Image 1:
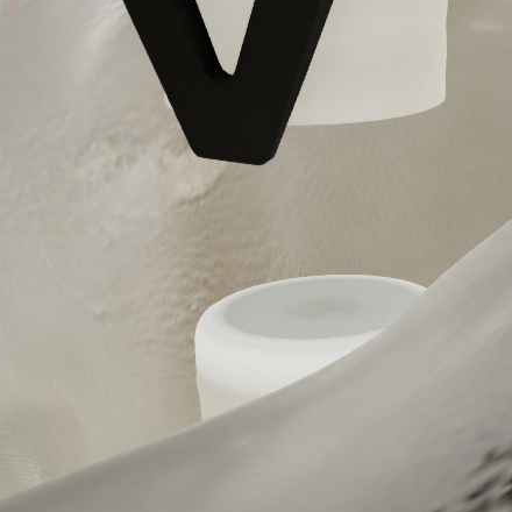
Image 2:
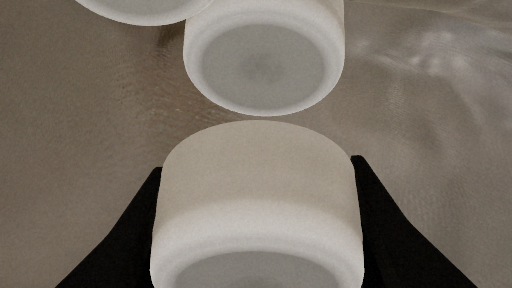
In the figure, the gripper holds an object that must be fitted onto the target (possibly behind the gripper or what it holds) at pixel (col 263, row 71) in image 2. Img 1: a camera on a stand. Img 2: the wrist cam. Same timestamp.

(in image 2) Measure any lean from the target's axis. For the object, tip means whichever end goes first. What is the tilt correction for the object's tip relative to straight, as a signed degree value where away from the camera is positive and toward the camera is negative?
-5°
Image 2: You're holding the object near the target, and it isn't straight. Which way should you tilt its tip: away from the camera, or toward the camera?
toward
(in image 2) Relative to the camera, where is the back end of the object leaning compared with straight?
Toward the camera
